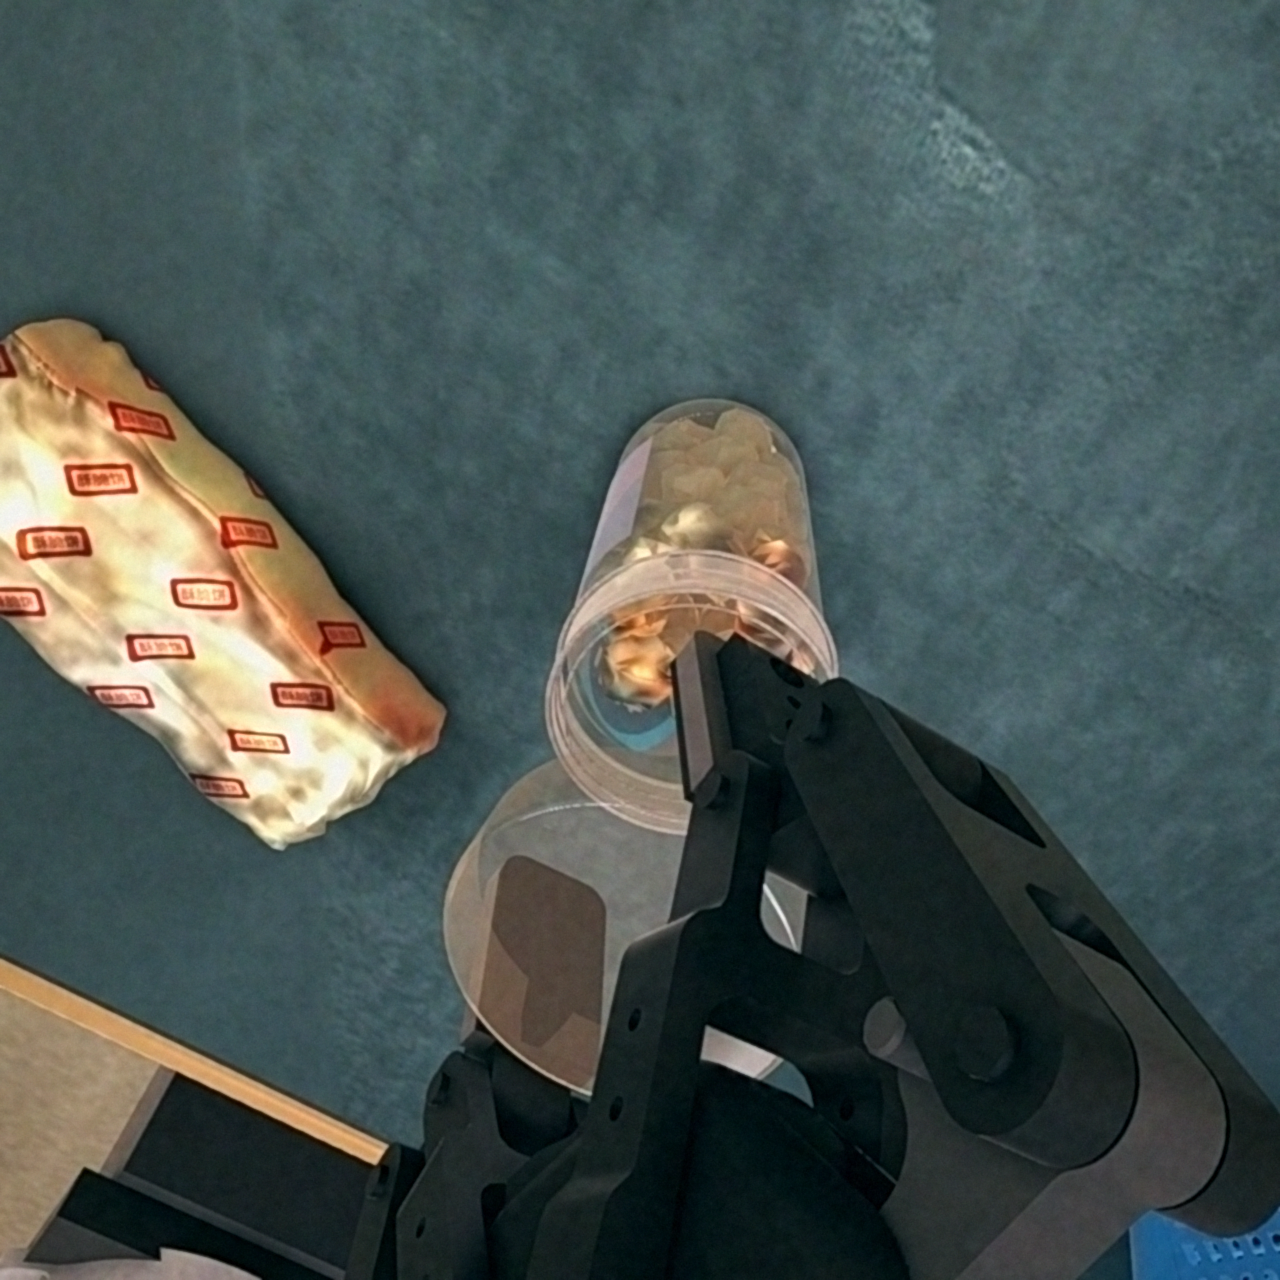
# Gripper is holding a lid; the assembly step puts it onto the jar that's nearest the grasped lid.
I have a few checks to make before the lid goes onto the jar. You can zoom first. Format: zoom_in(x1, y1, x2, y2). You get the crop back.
zoom_in(200, 460, 970, 1230)
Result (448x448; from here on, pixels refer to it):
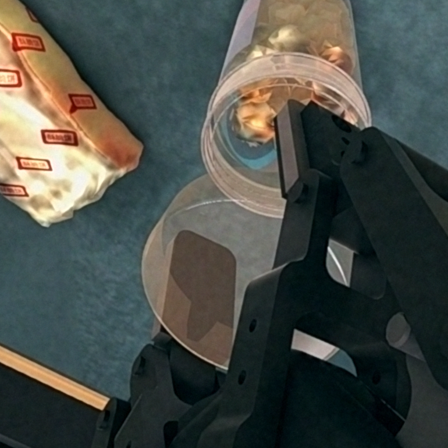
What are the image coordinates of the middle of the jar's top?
(286, 151)
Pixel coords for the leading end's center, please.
(258, 257)
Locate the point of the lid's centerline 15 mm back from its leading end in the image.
(243, 294)
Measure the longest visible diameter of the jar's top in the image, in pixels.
172 px
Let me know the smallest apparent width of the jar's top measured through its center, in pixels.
143 px
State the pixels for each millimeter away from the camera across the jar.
2.6
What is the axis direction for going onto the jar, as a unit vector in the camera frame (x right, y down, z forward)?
[0.08, -0.49, 0.87]
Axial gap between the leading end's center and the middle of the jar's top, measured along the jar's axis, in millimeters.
41 mm
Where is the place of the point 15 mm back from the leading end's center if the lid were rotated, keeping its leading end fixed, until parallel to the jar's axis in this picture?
(252, 300)
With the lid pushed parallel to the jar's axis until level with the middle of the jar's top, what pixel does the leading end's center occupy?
(268, 168)
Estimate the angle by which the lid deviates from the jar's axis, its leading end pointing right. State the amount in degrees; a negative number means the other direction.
9
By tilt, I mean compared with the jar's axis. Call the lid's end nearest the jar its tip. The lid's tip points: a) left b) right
b
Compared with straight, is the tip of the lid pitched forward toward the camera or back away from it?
The tip is pitched back away from the camera.
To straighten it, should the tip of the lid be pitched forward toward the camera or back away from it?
The tip should be pitched forward toward the camera.
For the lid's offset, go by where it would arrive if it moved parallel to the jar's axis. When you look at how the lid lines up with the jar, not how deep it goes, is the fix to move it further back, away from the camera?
No
